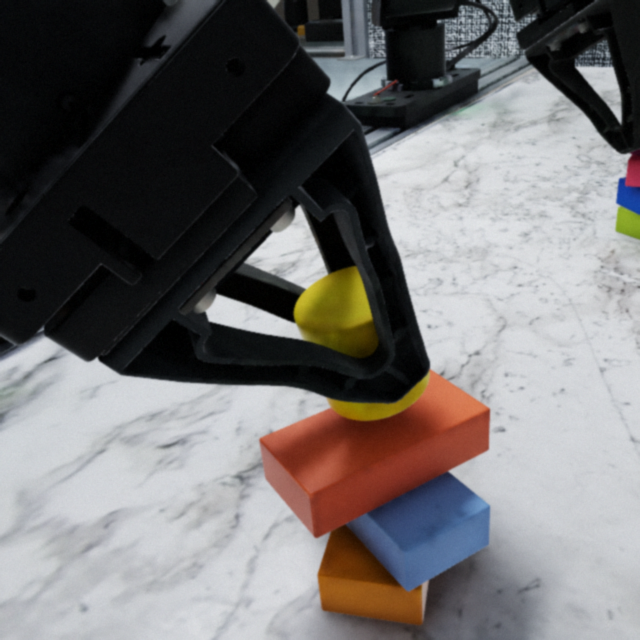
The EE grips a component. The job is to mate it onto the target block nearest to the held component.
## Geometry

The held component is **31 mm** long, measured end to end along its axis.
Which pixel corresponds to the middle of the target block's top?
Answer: (375, 422)

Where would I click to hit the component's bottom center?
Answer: (378, 384)

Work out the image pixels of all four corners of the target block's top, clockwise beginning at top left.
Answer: (257, 437), (426, 365), (492, 408), (310, 496)

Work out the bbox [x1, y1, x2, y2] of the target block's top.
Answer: [257, 365, 492, 496]

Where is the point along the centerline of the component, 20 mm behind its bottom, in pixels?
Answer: (358, 328)

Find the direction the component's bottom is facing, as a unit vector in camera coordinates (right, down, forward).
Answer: [0.30, 0.79, 0.54]

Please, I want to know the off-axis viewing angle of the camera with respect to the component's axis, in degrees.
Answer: 50.7

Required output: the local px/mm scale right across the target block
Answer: 3.6

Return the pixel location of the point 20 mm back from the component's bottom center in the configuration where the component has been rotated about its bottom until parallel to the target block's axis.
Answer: (374, 321)

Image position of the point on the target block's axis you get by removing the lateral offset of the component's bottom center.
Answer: (373, 393)

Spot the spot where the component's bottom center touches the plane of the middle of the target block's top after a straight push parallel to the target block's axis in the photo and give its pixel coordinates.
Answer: (379, 413)

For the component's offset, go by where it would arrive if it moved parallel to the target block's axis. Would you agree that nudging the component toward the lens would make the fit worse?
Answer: No

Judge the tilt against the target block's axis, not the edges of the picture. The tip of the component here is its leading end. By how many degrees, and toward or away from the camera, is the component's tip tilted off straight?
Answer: 6.7 degrees, away from the camera.

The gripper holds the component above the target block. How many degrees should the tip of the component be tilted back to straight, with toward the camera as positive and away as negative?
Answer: +6.7°

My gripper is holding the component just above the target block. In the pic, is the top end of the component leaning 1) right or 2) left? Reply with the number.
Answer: 2

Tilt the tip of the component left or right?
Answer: Left

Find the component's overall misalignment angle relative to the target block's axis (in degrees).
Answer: 13.8
